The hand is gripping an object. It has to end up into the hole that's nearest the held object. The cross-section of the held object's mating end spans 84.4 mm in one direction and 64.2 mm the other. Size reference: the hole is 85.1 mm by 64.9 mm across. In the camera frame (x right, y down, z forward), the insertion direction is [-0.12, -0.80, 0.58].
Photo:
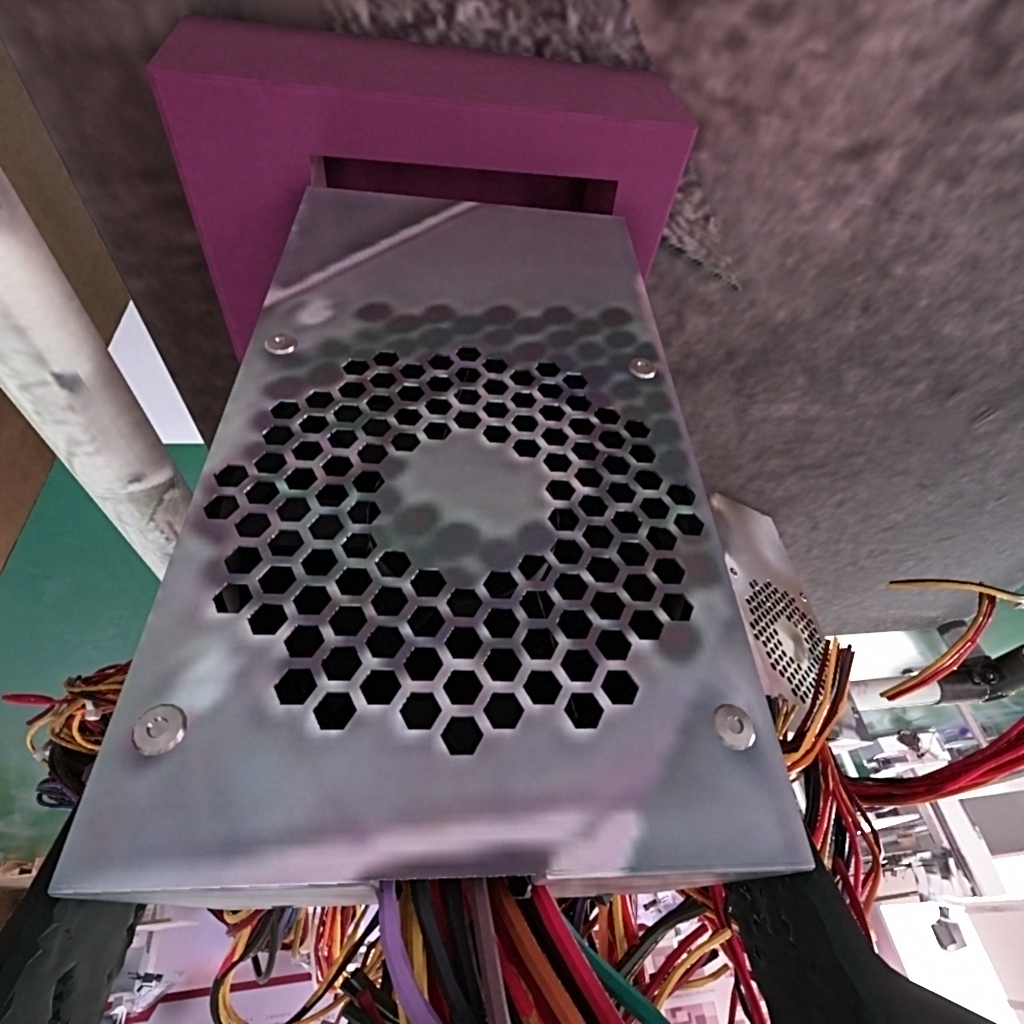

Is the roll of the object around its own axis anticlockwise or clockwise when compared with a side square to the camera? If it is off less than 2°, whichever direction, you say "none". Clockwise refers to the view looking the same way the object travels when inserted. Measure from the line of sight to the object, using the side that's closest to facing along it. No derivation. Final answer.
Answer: none
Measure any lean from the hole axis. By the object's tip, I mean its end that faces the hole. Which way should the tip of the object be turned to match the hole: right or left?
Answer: Left
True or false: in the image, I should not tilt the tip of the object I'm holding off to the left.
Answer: False
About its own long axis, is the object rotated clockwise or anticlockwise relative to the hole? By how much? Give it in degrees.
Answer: anticlockwise, 1°
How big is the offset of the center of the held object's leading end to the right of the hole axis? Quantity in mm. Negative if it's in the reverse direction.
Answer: -0.7
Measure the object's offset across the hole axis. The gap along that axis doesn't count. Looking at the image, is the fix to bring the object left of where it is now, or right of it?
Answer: The fix is to bring it right.
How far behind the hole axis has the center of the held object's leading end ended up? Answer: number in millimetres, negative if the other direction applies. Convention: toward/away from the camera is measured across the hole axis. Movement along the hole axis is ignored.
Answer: 2.6
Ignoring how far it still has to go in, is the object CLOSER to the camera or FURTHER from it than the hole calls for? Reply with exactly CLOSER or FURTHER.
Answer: FURTHER
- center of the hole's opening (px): (464, 278)
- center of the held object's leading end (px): (465, 307)
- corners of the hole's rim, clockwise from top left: (306, 154), (621, 180), (572, 364), (336, 358)
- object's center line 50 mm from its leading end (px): (462, 424)
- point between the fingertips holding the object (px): (457, 724)
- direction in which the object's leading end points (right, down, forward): [-0.04, -0.81, 0.59]
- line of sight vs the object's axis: 34°
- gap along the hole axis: 11.2 mm
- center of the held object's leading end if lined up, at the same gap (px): (466, 299)
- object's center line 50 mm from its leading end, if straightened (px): (478, 422)
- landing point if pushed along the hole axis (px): (462, 286)
